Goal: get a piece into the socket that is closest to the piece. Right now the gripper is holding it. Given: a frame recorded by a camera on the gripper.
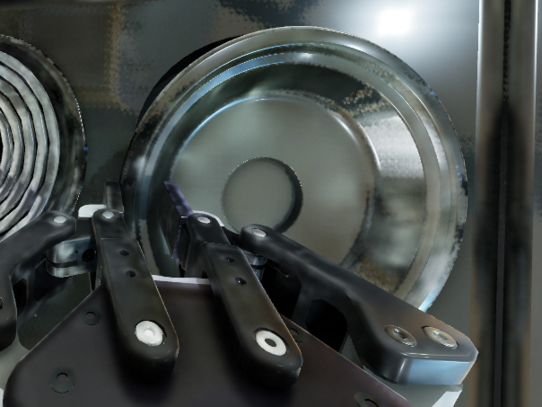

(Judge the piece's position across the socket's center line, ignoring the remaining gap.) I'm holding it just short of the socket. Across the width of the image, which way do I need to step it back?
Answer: To the right.

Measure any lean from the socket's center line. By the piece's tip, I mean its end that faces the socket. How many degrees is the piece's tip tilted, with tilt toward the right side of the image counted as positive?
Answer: -20°

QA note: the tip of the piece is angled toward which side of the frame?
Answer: Left

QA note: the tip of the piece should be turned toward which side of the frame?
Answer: Right

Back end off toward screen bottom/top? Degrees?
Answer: Toward screen bottom, 11°

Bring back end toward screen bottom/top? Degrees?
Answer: Toward screen top, 11°

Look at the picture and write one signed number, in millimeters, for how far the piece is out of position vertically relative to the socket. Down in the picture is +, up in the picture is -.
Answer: +32 mm

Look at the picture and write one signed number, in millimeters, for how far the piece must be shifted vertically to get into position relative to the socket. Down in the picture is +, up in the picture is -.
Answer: -32 mm
